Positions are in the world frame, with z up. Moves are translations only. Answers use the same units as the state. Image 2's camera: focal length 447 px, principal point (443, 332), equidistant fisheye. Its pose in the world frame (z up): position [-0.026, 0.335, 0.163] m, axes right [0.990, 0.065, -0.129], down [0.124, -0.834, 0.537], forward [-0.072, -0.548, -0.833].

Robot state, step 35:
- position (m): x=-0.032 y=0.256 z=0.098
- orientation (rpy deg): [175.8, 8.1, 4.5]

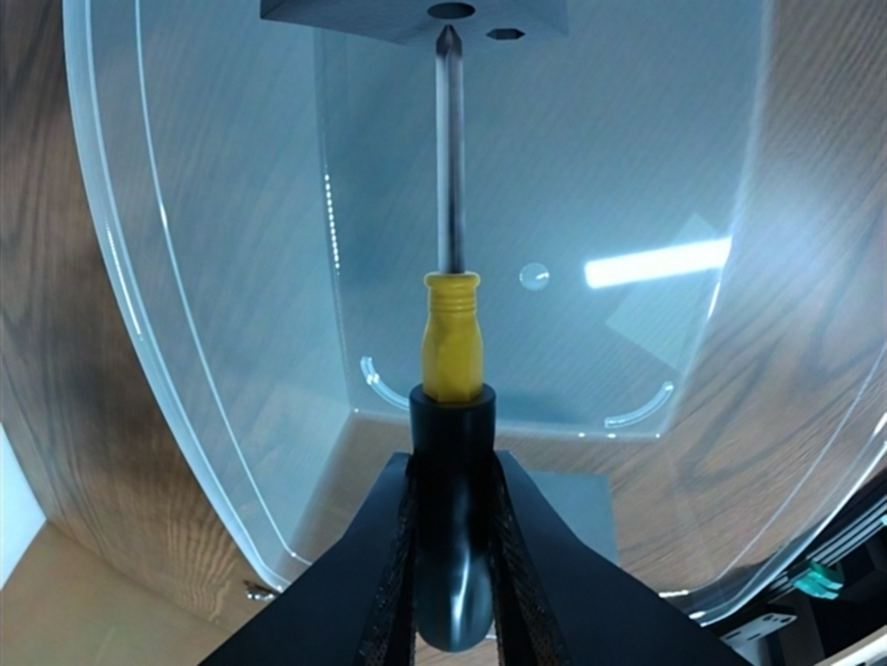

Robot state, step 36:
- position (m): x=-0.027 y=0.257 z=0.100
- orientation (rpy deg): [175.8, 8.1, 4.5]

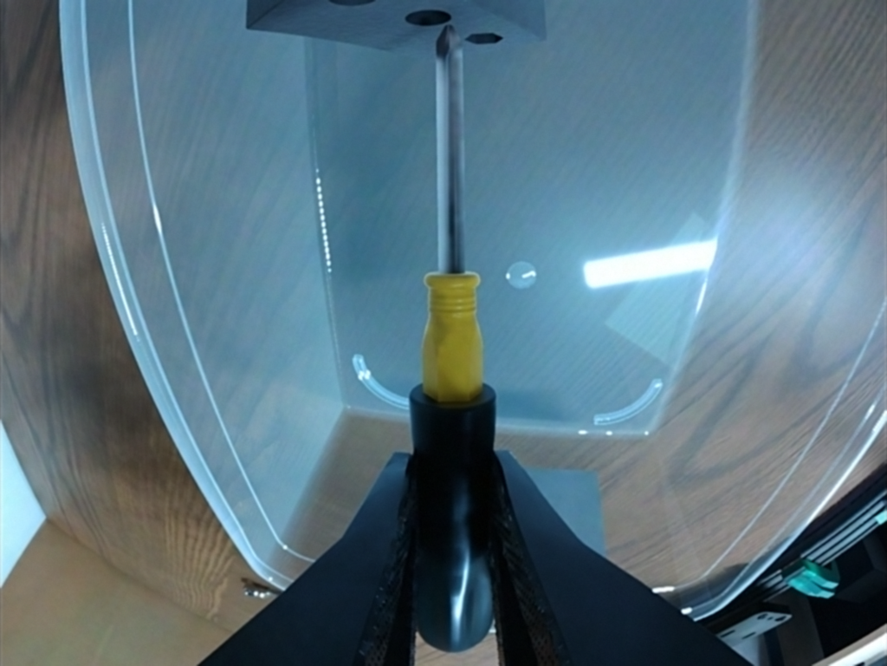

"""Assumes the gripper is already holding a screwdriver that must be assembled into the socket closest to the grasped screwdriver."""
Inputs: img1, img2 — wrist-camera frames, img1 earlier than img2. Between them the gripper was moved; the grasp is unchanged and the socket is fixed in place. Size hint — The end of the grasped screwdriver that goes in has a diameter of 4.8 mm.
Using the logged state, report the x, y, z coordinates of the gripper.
x=-0.027 y=0.257 z=0.100

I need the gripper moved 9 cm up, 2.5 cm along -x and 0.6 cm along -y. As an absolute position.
x=-0.052 y=0.251 z=0.190
